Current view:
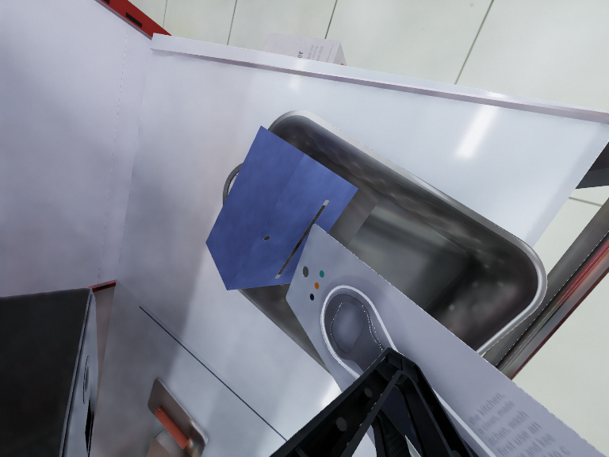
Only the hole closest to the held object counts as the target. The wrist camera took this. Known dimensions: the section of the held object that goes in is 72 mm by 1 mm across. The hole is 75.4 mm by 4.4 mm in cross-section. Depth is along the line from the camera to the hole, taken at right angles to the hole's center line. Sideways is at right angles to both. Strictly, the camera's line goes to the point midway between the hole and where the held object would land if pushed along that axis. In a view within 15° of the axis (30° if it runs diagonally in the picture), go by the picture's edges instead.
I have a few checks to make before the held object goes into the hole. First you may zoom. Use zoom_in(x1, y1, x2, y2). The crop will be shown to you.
zoom_in(200, 160, 450, 410)
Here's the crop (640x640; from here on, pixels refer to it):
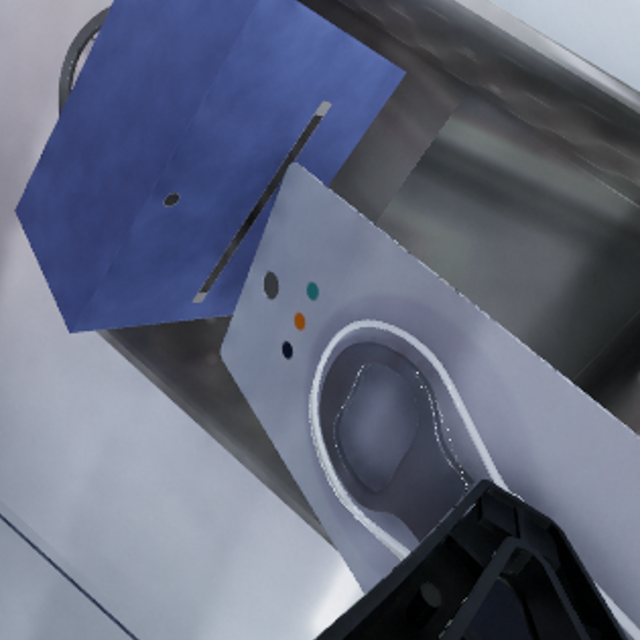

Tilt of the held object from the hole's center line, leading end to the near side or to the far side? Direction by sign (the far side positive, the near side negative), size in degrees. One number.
13

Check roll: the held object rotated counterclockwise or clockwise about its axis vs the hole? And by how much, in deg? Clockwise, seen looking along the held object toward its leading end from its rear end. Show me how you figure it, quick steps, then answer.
Across its leading end, its midline runs from (219,352) to (291,160)
Matched to the hole, that would run from (203,353) to (307,163)
So it's rolled about 10° counterclockwise
=> 10 degrees counterclockwise

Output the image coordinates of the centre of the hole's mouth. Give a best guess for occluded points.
(257,210)

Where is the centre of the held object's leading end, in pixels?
(253,263)

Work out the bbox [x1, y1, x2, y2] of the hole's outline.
[198, 113, 323, 293]

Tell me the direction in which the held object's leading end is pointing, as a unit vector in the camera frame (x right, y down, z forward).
[-0.50, -0.45, 0.74]

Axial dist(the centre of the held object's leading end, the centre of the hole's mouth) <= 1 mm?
No

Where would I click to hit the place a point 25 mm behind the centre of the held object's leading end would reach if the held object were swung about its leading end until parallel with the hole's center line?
(302,324)

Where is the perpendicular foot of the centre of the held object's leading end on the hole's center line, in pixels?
(284,240)
